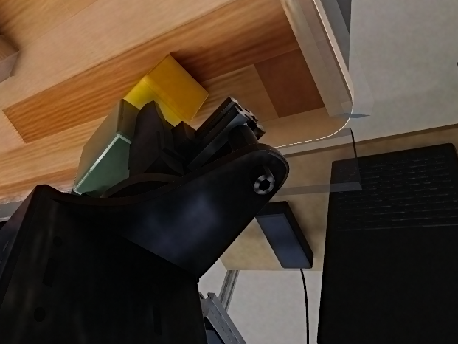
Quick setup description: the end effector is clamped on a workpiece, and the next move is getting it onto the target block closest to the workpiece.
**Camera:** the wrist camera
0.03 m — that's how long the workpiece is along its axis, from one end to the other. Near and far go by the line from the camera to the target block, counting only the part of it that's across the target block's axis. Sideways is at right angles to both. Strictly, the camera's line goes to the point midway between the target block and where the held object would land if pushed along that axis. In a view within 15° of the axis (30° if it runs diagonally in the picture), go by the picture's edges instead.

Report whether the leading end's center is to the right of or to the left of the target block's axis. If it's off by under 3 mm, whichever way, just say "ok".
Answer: ok

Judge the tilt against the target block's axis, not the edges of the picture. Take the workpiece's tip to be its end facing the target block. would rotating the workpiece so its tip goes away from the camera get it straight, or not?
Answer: no

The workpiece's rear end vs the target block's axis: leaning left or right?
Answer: right

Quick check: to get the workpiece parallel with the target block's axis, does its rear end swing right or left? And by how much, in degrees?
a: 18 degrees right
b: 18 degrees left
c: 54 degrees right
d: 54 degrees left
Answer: b

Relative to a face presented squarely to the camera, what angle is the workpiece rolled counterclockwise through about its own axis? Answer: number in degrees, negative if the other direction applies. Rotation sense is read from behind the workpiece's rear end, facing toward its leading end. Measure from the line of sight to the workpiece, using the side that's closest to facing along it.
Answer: -34

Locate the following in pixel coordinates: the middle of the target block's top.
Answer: (149, 116)

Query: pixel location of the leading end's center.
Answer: (130, 140)

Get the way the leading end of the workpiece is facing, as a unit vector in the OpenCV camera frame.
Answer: [-0.06, -0.41, 0.91]

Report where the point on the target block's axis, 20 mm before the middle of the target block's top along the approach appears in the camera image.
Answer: (128, 139)

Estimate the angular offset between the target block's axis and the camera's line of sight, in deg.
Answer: 42

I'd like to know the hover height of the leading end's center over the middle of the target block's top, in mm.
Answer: 19.9

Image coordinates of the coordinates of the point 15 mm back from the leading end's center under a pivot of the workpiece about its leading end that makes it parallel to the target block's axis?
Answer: (111, 161)

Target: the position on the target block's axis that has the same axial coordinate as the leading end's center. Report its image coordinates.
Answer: (128, 139)

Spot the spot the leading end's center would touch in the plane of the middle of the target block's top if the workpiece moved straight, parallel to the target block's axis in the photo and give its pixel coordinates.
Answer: (150, 116)

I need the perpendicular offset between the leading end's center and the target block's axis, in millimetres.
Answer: 0.6
